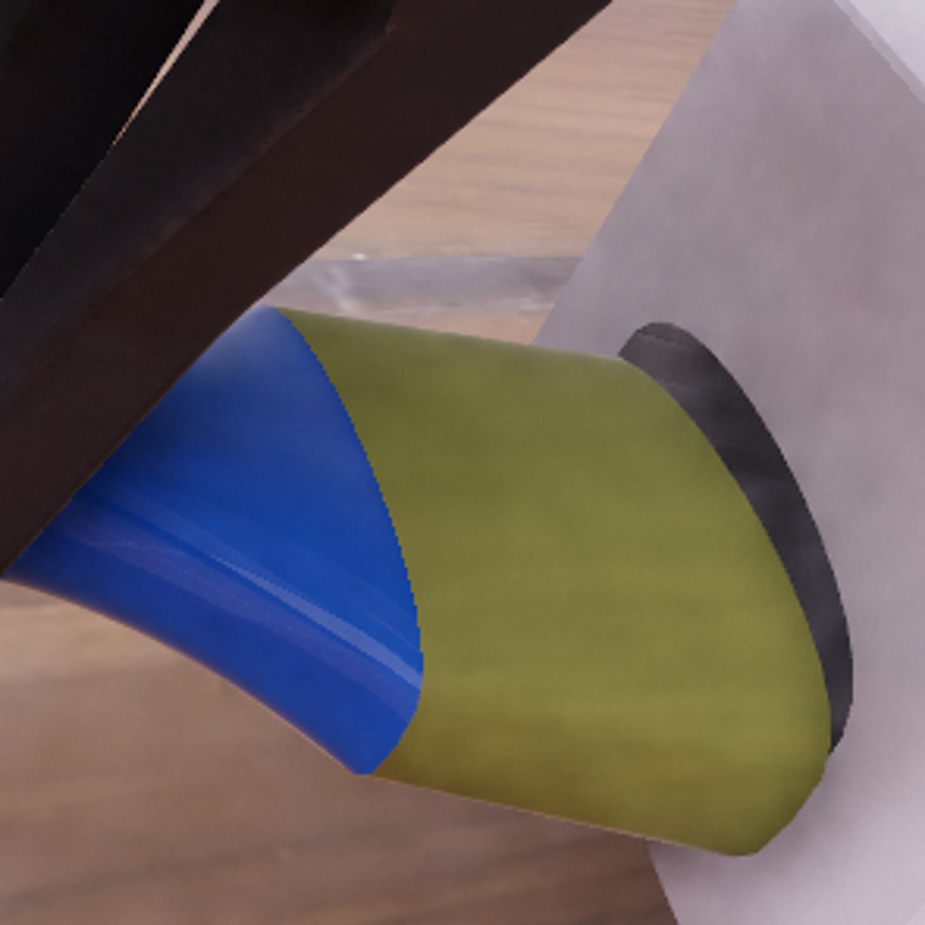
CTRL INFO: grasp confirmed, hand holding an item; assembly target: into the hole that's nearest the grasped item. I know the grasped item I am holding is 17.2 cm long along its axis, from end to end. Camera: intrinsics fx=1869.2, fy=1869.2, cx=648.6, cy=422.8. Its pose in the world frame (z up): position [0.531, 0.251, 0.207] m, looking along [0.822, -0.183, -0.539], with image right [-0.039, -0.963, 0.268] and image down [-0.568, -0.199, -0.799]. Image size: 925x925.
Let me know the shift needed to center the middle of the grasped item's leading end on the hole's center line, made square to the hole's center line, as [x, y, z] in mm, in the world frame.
[1.9, -0.3, 3.6]
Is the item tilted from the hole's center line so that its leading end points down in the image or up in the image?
Up
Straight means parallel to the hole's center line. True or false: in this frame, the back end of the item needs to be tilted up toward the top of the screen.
True
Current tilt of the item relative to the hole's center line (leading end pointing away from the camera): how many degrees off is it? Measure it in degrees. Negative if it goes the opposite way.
+5.6
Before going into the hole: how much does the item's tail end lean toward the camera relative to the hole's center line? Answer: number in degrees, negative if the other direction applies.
+5.6
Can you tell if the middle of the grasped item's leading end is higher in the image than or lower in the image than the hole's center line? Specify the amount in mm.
Lower, 4.0 mm
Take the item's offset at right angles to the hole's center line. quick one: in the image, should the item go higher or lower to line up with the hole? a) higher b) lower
a
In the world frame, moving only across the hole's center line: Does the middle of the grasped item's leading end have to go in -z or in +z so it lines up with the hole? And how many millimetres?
+z, 3.6 mm
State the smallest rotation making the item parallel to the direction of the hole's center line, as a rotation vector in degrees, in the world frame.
[-2, 1, -6]
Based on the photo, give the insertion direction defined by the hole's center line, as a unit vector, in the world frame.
[0.32, -0.92, -0.24]
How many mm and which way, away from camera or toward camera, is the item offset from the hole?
0.8 mm away from the camera.
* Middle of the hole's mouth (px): (698, 551)
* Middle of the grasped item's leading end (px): (661, 588)
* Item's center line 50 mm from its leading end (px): (166, 524)
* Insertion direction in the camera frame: [0.80, 0.19, 0.56]
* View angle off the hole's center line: 53.5°
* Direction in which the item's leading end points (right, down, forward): [0.75, 0.15, 0.64]
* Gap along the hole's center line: 2.9 mm
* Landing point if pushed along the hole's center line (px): (685, 592)
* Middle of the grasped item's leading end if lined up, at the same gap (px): (673, 547)
